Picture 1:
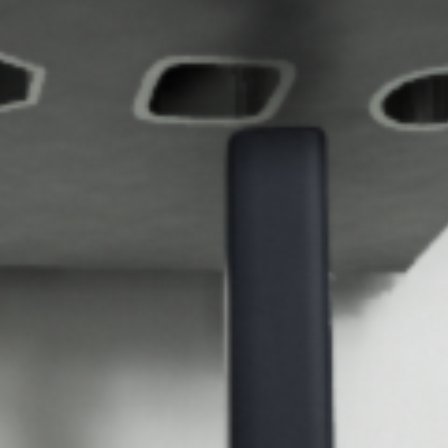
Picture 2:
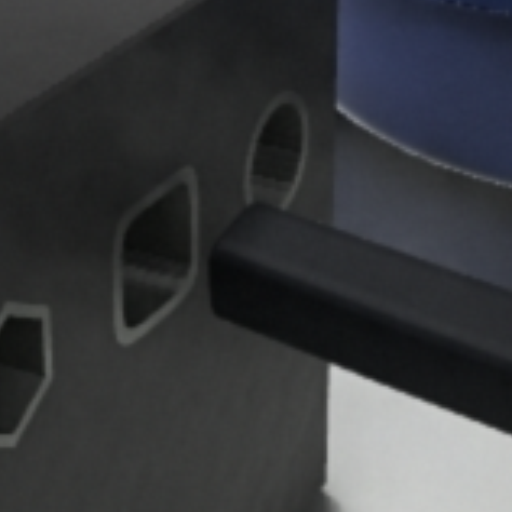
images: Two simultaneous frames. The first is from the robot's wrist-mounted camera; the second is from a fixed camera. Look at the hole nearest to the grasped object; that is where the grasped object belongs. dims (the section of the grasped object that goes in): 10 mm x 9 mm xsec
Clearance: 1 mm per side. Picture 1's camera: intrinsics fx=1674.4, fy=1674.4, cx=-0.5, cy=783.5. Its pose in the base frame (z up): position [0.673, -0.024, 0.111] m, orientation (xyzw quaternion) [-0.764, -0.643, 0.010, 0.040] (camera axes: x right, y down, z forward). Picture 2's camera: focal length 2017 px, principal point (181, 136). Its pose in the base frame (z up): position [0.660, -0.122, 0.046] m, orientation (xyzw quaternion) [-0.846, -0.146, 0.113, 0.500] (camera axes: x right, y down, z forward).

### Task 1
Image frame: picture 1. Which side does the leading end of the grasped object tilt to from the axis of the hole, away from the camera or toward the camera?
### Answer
Toward
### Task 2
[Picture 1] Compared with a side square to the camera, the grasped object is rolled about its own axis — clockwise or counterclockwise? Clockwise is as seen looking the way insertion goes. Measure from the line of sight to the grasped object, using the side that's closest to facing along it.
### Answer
Clockwise
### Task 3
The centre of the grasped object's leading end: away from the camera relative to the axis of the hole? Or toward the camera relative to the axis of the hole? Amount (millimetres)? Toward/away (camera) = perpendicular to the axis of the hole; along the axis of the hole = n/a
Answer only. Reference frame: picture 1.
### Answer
Away, 4 mm
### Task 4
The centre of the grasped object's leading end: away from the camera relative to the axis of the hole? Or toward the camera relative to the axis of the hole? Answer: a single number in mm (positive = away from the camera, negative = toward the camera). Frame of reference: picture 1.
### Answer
4
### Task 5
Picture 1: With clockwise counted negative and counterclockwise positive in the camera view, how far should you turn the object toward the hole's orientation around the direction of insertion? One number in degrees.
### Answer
-9°
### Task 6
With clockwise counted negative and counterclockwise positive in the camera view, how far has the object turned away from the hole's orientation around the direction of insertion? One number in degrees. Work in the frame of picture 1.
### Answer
+9°
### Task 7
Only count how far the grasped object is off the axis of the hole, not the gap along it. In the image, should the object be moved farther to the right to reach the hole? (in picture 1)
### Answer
No
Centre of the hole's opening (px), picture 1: (213, 92)
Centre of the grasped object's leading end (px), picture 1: (273, 140)
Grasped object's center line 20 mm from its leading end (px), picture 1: (278, 342)
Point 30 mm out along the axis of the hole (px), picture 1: (222, 392)
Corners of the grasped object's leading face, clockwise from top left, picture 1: (228, 126), (329, 122), (317, 154), (221, 158)
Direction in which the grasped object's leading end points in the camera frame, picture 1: [-0.02, -1.00, -0.01]
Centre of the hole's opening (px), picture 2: (157, 255)
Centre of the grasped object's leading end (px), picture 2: (230, 257)
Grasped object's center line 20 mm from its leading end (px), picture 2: (434, 326)
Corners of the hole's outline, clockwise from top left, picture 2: (120, 228), (190, 174), (191, 281), (123, 340)
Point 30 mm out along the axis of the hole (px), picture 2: (476, 341)
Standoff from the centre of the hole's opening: 4 mm
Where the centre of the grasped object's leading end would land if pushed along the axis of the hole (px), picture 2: (194, 247)
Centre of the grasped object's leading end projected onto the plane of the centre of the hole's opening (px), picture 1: (272, 105)
